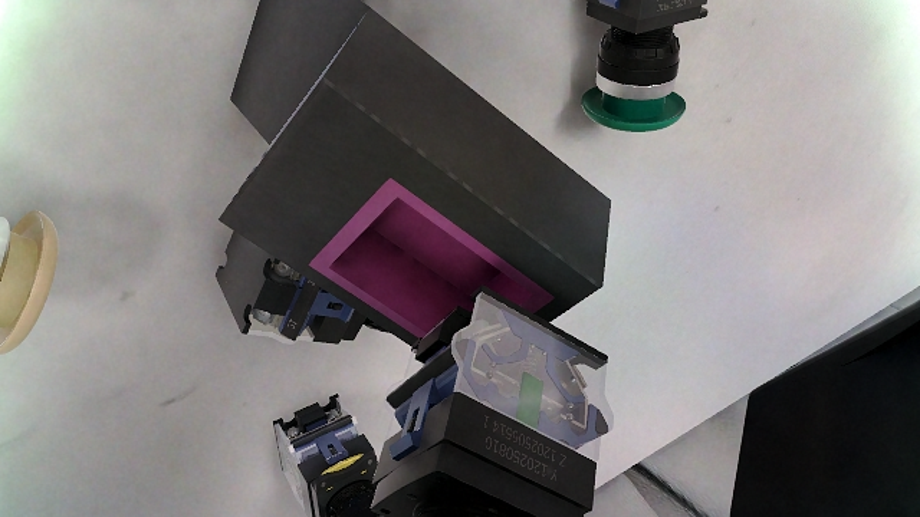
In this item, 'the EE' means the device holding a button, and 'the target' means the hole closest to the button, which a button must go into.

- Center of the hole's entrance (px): [428, 280]
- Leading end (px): [507, 350]
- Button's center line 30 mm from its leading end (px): [482, 477]
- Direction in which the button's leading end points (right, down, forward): [0.20, -0.73, 0.65]
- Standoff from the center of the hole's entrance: 15.0 mm
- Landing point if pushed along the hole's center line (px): [517, 301]
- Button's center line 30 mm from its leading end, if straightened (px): [481, 469]
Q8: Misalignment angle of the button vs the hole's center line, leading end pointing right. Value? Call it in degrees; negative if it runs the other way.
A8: -1
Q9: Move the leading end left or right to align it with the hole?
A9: Left
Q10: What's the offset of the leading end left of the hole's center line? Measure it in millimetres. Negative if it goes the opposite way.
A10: -21.1
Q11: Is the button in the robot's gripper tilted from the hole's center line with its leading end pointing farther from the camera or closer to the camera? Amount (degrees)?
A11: Closer, 6 degrees
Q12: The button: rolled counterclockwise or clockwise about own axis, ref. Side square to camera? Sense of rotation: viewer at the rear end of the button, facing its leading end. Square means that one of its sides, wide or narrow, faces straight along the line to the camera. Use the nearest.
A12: Clockwise
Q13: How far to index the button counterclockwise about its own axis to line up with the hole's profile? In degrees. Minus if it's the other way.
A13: -4
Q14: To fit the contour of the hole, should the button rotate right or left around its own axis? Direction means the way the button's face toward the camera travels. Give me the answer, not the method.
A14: Right
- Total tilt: 6 degrees
